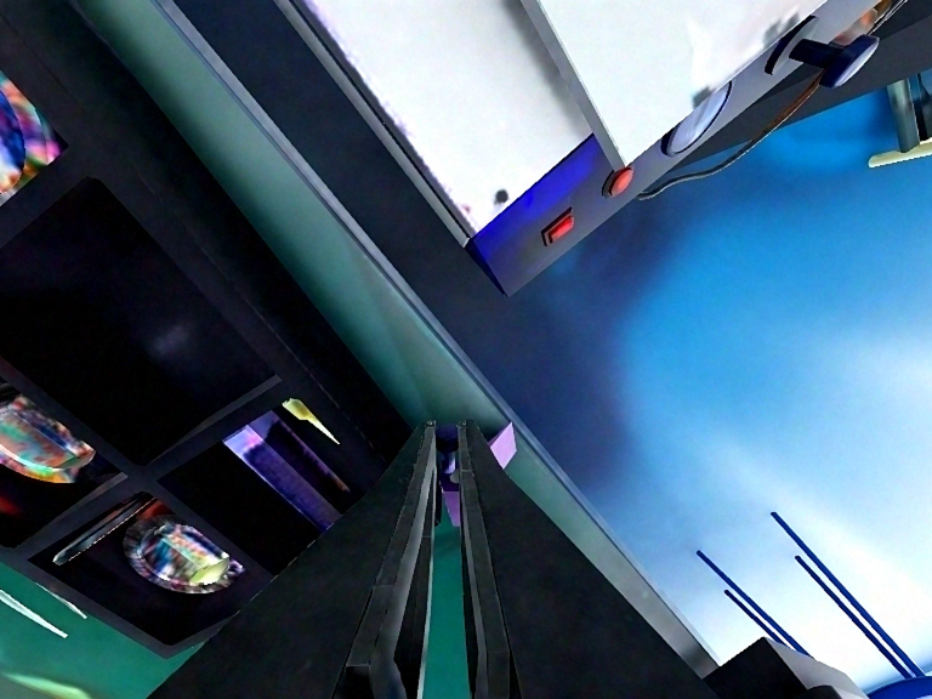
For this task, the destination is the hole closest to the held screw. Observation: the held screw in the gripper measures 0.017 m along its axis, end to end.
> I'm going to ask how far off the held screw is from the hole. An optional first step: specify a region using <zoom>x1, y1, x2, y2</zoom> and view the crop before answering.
<zoom>360, 370, 490, 500</zoom>
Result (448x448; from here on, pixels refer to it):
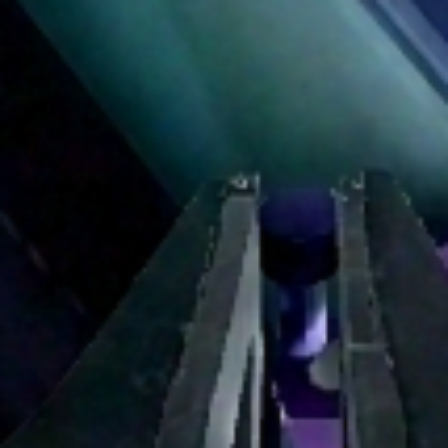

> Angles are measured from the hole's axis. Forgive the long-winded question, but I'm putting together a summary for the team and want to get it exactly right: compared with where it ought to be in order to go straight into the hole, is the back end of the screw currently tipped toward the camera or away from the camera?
Toward

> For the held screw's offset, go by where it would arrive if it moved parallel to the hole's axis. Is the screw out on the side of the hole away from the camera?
Yes

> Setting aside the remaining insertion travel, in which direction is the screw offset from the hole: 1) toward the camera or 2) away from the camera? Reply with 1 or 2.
2

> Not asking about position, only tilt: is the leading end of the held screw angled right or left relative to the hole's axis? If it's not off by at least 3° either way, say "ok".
Left

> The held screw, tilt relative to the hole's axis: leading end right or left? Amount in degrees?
10° left

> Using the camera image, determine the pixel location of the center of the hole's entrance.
[339, 364]

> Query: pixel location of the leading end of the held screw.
[302, 342]

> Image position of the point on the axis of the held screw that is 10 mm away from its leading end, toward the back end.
[300, 267]

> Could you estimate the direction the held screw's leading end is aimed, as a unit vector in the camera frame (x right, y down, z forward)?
[0.00, 0.93, 0.38]

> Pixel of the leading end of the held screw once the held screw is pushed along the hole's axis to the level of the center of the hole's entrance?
[306, 358]

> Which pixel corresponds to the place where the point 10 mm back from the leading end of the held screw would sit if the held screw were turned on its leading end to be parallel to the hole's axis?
[281, 264]
